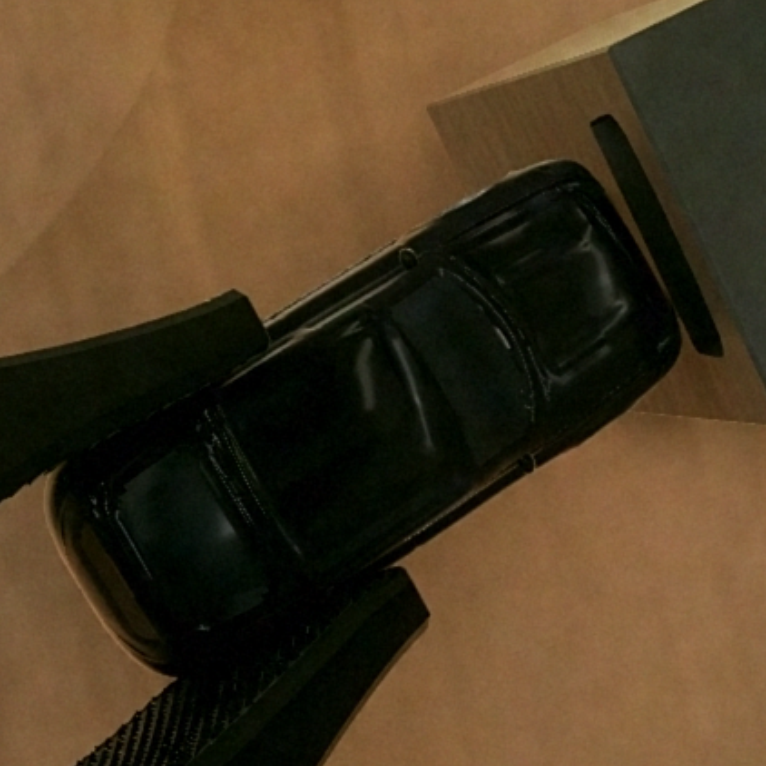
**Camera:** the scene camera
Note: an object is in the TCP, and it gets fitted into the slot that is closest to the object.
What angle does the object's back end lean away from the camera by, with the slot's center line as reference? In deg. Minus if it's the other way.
-4
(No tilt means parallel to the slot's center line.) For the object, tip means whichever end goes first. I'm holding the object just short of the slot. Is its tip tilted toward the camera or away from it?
Away from the camera.
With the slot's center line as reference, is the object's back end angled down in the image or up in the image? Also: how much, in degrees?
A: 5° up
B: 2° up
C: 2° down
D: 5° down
D
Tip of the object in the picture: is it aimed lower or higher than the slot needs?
higher
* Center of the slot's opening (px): [658, 236]
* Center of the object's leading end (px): [636, 246]
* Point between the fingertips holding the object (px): [293, 475]
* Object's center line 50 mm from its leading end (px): [239, 495]
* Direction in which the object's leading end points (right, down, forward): [0.81, -0.51, 0.28]
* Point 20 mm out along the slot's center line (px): [493, 318]
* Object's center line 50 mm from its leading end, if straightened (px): [212, 457]
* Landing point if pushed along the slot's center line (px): [659, 235]
